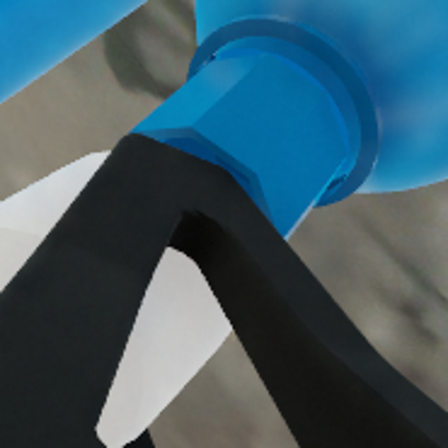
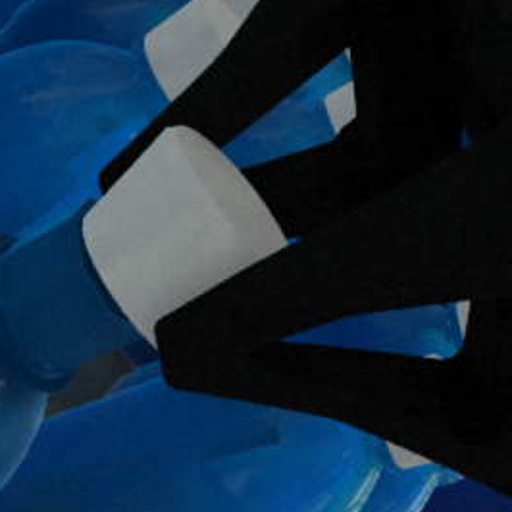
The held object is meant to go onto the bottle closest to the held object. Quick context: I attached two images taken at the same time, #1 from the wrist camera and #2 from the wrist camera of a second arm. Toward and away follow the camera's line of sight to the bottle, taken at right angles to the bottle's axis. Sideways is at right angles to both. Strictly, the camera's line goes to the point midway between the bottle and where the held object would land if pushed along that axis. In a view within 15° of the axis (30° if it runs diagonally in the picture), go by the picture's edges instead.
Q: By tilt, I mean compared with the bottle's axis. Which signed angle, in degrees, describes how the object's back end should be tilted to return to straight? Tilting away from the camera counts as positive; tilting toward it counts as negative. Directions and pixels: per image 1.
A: +15°
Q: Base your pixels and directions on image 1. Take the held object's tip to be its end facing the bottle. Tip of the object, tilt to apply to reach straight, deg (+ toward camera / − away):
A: 15°
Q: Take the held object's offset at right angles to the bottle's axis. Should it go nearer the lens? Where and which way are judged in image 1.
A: Yes
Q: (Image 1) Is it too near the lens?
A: No
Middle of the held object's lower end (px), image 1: x=133, y=263
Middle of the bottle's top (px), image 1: x=191, y=209
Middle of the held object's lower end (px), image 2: x=146, y=287
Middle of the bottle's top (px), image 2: x=118, y=265
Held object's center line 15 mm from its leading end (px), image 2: x=204, y=233
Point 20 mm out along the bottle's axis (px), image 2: x=200, y=223
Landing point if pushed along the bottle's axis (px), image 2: x=118, y=300
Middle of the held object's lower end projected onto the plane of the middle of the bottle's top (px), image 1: x=162, y=234
